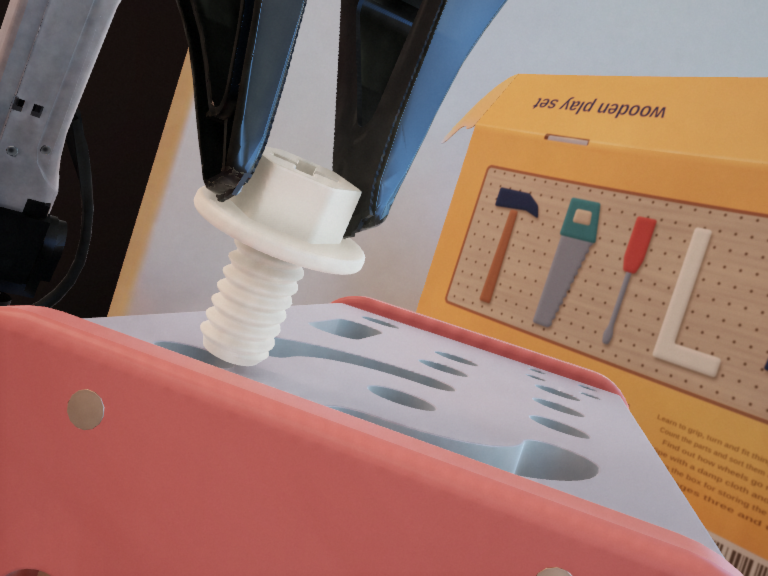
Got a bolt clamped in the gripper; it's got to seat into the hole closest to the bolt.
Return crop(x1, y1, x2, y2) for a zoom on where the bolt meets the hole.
crop(80, 150, 400, 470)
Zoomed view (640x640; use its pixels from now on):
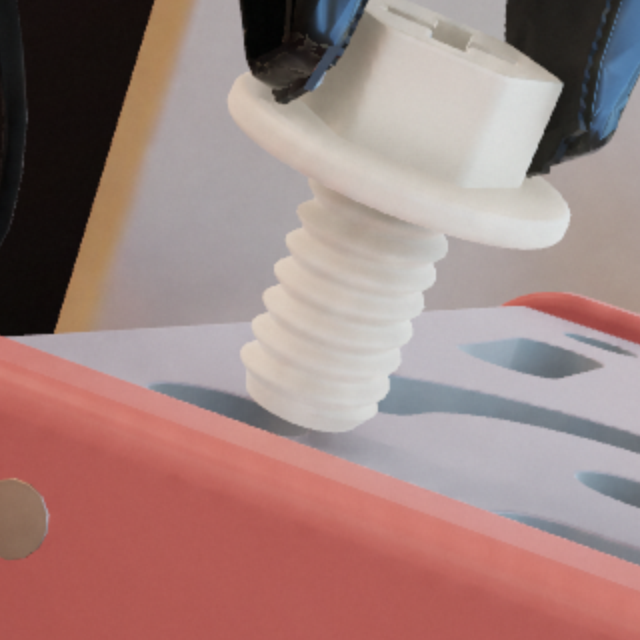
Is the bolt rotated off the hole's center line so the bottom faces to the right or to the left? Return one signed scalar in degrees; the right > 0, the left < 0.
-4.4
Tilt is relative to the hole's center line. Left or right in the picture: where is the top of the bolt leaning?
Right
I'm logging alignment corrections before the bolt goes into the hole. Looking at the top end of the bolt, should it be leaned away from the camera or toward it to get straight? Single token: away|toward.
away
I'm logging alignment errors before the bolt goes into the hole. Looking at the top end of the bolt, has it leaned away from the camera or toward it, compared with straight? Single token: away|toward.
toward
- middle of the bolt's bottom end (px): (305, 402)
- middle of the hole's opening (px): (229, 408)
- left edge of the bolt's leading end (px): (241, 378)
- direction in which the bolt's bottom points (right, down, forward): [-0.40, 0.89, 0.24]
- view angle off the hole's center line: 78.4°
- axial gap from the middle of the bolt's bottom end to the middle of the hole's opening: 0.26 cm
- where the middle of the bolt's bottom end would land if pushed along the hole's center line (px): (297, 427)
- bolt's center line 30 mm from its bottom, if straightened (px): (398, 103)
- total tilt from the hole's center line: 12.1°
